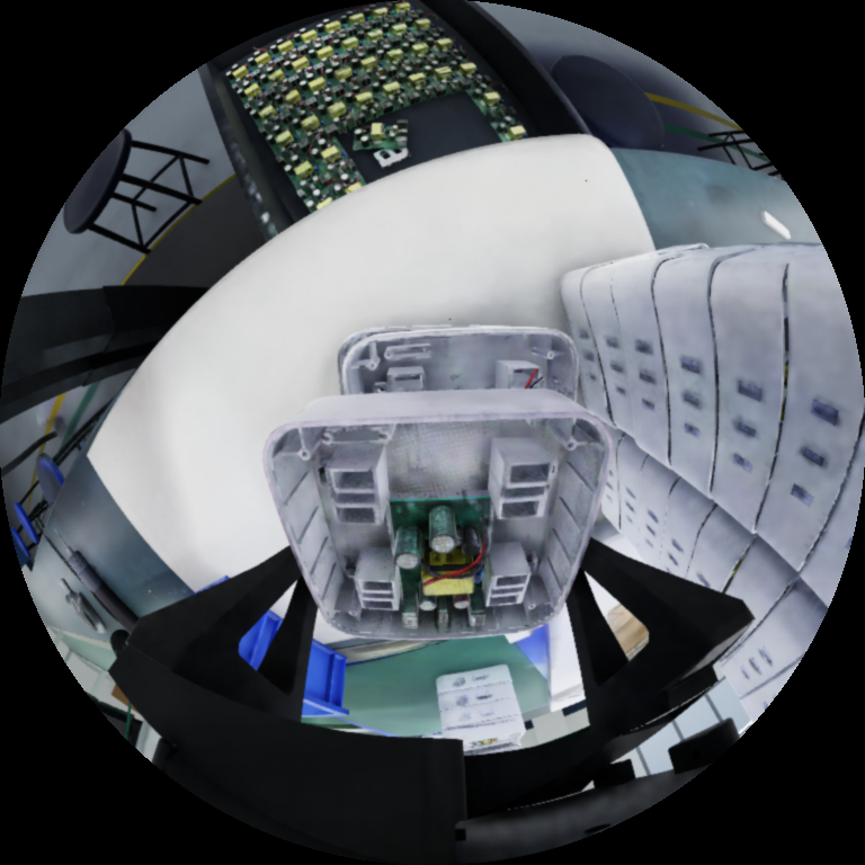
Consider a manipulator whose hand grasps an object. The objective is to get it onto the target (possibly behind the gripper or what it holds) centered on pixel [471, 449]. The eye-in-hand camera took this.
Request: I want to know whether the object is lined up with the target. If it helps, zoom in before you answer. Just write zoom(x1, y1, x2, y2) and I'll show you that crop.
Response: zoom(250, 150, 750, 650)
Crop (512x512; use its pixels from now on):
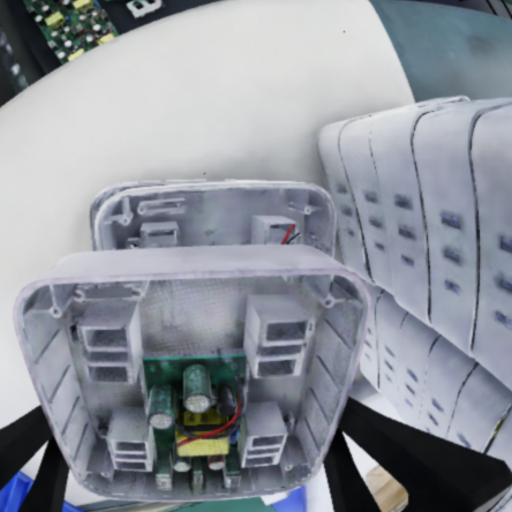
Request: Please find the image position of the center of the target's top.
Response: [226, 306]
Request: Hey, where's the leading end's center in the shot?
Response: [194, 376]
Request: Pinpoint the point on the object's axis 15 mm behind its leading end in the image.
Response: [195, 405]
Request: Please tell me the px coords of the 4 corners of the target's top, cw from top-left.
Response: [88, 194], [339, 183], [316, 381], [126, 407]
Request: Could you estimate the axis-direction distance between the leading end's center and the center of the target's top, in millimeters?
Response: 21
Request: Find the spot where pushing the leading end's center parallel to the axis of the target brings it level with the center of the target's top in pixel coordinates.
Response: [188, 345]
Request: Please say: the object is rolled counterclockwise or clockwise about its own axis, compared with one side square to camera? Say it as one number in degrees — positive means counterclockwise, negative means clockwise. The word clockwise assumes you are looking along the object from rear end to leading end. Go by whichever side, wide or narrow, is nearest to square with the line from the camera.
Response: -1
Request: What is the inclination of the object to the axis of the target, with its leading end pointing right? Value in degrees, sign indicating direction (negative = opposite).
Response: 5
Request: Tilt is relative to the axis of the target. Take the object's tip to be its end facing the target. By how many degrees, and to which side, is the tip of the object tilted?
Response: 5° to the right
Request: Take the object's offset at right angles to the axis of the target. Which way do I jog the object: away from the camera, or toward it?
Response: toward
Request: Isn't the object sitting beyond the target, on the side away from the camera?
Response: Yes
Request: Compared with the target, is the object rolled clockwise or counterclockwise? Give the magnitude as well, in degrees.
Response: 1° clockwise
